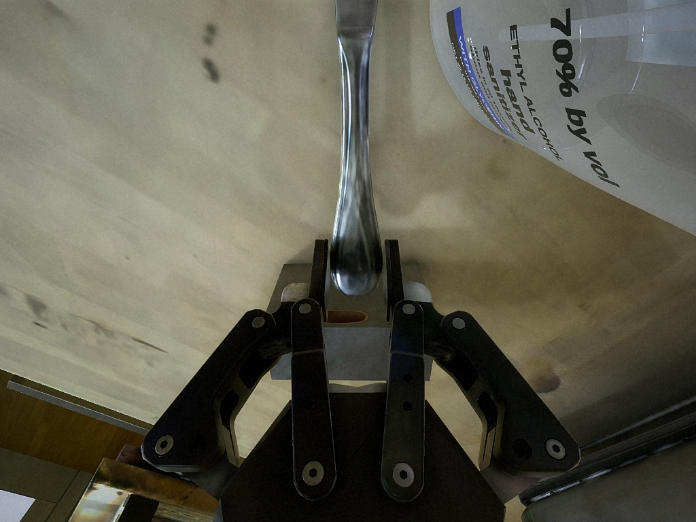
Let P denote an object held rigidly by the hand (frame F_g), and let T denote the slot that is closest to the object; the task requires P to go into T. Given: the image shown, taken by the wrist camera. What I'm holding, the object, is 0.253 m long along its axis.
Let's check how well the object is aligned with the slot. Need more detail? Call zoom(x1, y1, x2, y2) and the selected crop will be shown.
zoom(230, 120, 480, 370)
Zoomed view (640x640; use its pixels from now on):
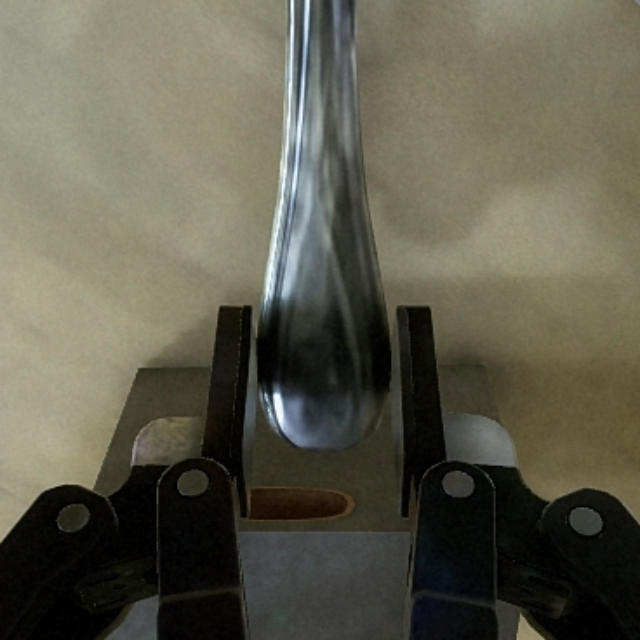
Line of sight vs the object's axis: 59°
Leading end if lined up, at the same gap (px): (273, 458)
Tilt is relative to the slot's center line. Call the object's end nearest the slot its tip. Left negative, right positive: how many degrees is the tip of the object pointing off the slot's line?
-2°
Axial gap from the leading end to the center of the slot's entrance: 13.2 mm
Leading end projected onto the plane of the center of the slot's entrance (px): (324, 497)
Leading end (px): (323, 452)
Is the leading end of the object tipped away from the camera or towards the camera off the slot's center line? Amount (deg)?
7° towards
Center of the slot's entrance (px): (276, 503)
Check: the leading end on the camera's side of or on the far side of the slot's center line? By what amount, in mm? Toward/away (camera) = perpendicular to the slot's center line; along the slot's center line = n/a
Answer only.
1.3 mm to the far side
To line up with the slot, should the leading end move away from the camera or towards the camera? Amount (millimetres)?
1.3 mm towards
